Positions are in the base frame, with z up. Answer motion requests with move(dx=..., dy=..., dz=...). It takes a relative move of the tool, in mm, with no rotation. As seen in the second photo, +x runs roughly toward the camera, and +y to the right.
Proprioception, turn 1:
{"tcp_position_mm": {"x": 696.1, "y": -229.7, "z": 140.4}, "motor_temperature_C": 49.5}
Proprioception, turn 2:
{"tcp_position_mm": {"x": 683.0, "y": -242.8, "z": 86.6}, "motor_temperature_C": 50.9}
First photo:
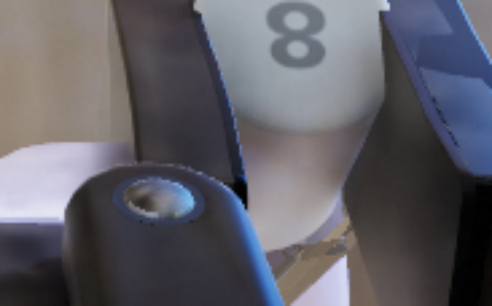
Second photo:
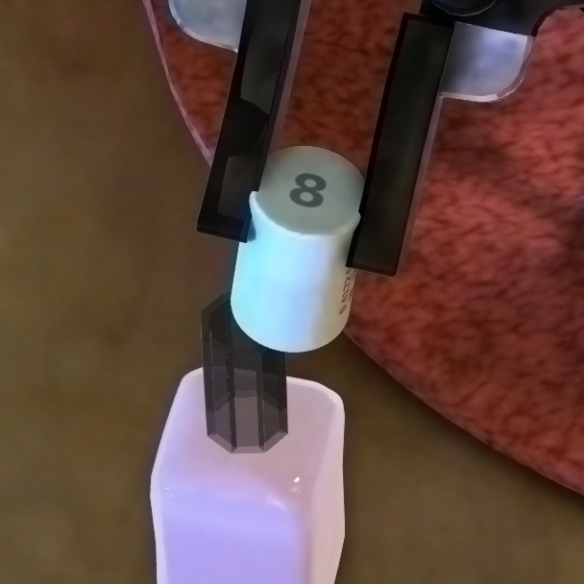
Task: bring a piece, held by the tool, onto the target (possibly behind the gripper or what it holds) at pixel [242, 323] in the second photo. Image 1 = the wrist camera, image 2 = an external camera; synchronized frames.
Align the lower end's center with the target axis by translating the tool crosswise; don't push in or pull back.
move(dx=-2.1, dy=-7.2, dz=0.0)
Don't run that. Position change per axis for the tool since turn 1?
{"x": -13.1, "y": -13.1, "z": -53.8}
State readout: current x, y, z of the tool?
{"x": 683.0, "y": -242.8, "z": 86.6}
